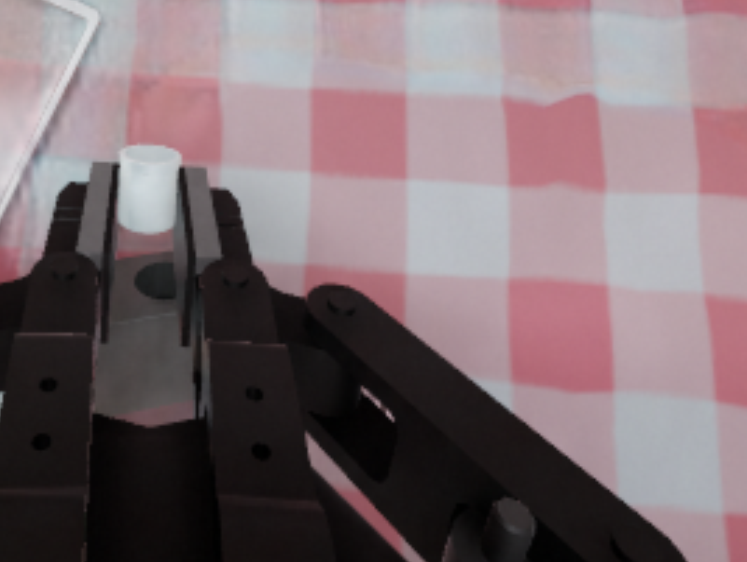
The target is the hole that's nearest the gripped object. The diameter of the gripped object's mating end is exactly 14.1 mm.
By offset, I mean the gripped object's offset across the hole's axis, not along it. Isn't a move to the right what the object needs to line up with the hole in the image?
Yes
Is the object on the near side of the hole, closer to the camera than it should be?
Yes
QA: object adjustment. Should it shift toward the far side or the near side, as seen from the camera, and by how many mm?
Far side, 2.4 mm
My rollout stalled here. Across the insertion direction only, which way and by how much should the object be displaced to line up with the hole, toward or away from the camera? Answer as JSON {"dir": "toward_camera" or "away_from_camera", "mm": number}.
{"dir": "away_from_camera", "mm": 2.4}
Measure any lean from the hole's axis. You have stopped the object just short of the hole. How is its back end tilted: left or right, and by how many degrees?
Right, 6°
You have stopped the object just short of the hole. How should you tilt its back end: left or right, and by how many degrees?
Left, 6°
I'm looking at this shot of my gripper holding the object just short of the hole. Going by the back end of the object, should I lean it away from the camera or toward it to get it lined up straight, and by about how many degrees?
Toward the camera, 8°
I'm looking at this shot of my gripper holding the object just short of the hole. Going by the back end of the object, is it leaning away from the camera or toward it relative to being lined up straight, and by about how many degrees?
Away from the camera, 8°
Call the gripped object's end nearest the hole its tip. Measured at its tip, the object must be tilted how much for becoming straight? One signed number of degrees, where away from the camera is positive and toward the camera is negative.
+8°
